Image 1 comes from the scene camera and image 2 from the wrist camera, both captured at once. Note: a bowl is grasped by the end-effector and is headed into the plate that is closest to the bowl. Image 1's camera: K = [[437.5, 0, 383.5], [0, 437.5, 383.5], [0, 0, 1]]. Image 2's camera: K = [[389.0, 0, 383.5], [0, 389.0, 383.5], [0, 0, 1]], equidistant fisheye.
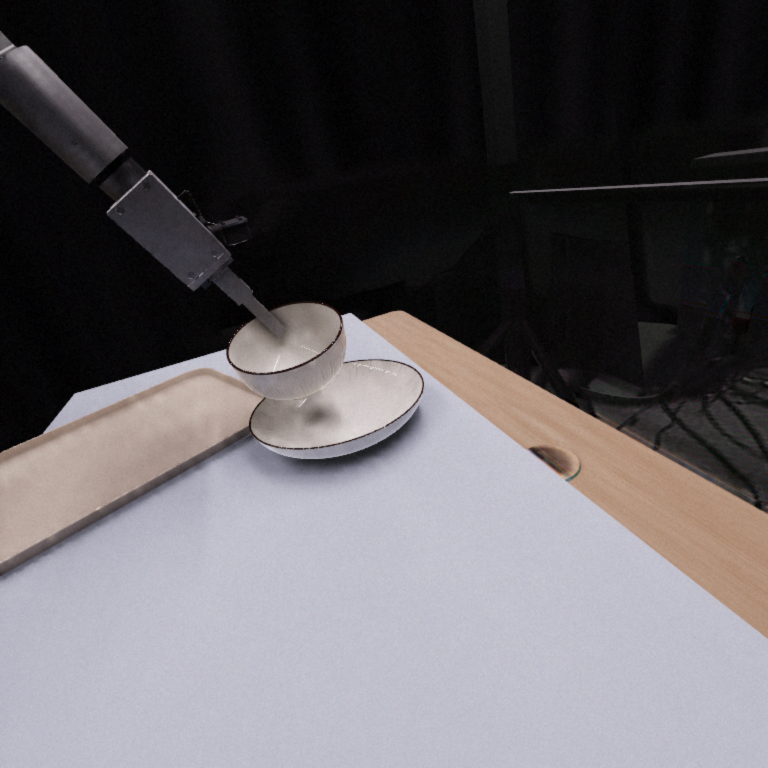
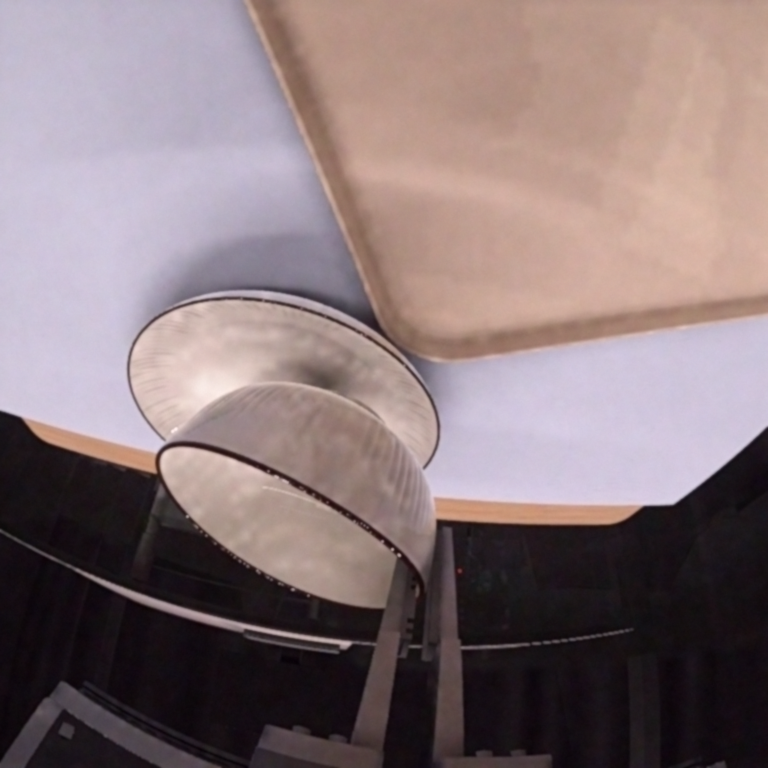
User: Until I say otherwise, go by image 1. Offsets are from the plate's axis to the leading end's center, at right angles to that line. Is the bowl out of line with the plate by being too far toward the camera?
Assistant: No
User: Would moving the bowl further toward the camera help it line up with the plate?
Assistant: Yes
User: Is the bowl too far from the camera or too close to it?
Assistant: Too far from the camera, by 36 mm.
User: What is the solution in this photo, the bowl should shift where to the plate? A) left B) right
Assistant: B
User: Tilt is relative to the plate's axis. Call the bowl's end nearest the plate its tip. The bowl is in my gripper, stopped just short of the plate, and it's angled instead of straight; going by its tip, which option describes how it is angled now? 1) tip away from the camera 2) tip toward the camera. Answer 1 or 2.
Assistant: 1
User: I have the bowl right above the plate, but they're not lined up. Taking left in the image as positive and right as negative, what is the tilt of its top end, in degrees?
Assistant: 3.2°
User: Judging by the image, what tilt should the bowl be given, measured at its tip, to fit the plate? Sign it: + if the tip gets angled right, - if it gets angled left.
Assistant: -3.2°
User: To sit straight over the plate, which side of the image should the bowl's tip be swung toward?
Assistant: Left
